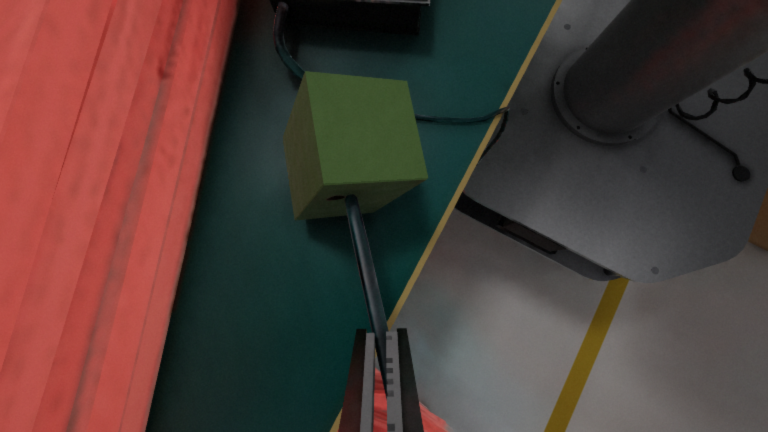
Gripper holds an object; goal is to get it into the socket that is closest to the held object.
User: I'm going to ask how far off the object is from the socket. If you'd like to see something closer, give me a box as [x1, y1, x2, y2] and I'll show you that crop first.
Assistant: [300, 170, 410, 280]
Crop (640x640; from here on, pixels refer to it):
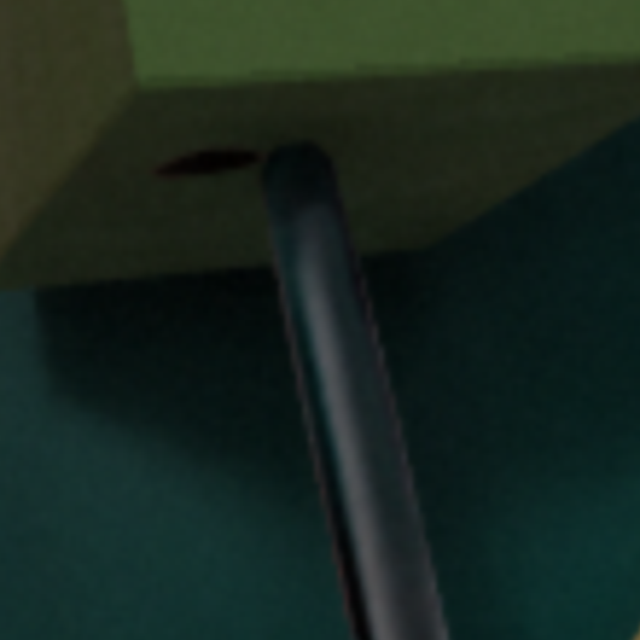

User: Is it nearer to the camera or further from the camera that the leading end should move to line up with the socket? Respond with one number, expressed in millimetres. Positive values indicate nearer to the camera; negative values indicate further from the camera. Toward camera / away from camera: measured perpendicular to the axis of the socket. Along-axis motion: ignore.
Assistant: -2.3

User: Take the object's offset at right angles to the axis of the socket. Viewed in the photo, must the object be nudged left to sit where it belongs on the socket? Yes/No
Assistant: Yes

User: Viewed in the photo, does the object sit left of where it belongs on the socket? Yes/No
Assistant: No

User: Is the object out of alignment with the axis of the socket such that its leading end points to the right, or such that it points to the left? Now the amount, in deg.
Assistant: left, 2°

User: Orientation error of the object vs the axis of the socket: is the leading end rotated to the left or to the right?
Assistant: left
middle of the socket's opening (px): (207, 164)
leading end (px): (293, 150)
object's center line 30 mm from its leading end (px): (383, 559)
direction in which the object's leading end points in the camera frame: [-0.23, -0.95, 0.23]
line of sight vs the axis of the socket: 76°

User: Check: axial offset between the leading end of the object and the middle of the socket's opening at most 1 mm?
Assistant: yes
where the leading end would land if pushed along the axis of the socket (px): (291, 142)
